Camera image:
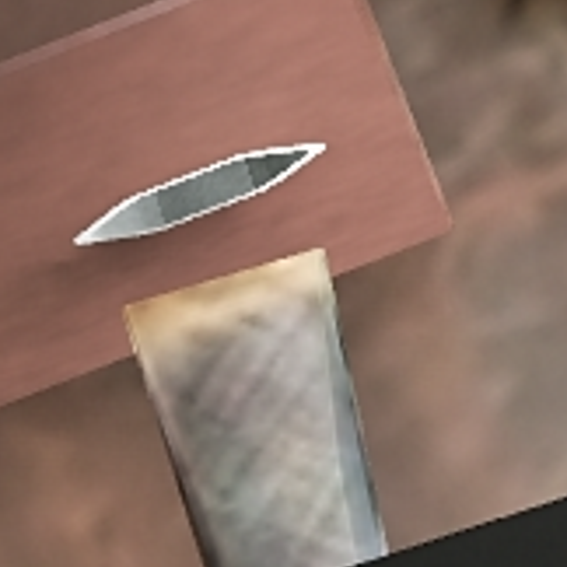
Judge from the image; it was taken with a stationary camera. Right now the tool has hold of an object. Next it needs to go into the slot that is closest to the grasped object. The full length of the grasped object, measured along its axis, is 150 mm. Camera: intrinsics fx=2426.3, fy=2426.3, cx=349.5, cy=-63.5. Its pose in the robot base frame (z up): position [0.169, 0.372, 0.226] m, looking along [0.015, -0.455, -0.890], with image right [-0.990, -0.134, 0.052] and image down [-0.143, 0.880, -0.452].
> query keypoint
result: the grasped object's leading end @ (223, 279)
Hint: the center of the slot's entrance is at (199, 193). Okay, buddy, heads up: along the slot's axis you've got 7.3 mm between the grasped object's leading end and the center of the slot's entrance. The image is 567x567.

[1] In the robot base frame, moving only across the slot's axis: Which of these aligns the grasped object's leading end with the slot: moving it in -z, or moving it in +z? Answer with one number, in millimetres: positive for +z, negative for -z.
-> 0.2
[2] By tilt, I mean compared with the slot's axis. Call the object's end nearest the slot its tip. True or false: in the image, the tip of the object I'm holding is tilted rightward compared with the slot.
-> True
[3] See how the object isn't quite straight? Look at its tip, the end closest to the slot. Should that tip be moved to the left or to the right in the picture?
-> Left
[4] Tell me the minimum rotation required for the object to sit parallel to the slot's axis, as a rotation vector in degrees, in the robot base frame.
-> [-6, -3, 4]
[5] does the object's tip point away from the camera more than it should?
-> yes
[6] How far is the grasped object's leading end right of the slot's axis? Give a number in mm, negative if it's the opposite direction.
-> -0.4
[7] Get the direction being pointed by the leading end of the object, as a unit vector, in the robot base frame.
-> [0.38, -0.92, -0.12]
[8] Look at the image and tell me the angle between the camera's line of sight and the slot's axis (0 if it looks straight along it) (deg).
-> 70
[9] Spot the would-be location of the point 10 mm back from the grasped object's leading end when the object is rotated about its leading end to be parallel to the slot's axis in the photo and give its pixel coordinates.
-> (263, 398)
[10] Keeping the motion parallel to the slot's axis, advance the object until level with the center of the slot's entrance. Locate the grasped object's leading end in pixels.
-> (194, 195)
